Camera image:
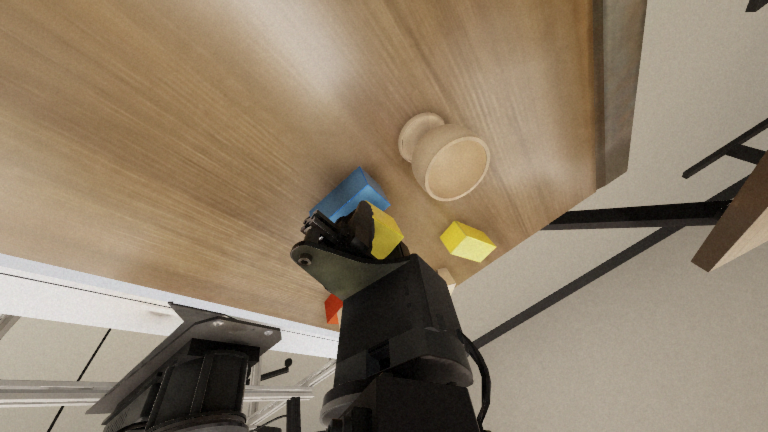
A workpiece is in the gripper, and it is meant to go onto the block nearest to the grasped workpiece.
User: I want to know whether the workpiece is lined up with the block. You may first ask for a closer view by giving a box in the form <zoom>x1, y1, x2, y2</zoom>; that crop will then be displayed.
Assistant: <zoom>250, 90, 450, 290</zoom>
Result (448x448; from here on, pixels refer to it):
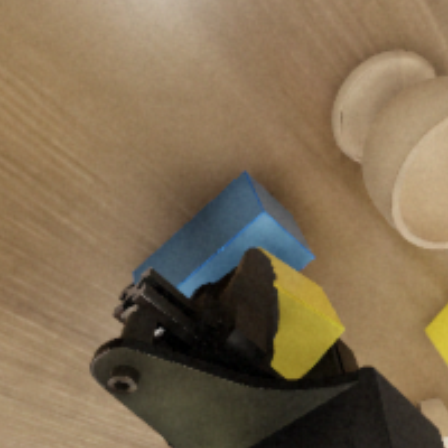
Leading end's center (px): [266, 298]
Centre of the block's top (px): [227, 289]
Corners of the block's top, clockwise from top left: [136, 322], [265, 210], [316, 257], [196, 356]
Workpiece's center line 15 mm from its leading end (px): [273, 319]
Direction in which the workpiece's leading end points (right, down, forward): [-0.21, -0.43, 0.88]
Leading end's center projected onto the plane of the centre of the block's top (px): [259, 282]
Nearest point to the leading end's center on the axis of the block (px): [232, 306]

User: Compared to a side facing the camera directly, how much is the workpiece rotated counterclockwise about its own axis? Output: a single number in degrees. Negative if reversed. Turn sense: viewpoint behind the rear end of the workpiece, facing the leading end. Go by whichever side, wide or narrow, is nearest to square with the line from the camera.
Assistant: 36

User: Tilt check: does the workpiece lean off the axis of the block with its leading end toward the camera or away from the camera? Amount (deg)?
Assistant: 14° away

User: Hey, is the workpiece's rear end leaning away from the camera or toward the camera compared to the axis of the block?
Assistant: Toward

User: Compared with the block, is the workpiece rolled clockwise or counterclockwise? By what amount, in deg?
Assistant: 10° counterclockwise

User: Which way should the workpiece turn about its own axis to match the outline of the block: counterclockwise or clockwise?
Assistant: Clockwise
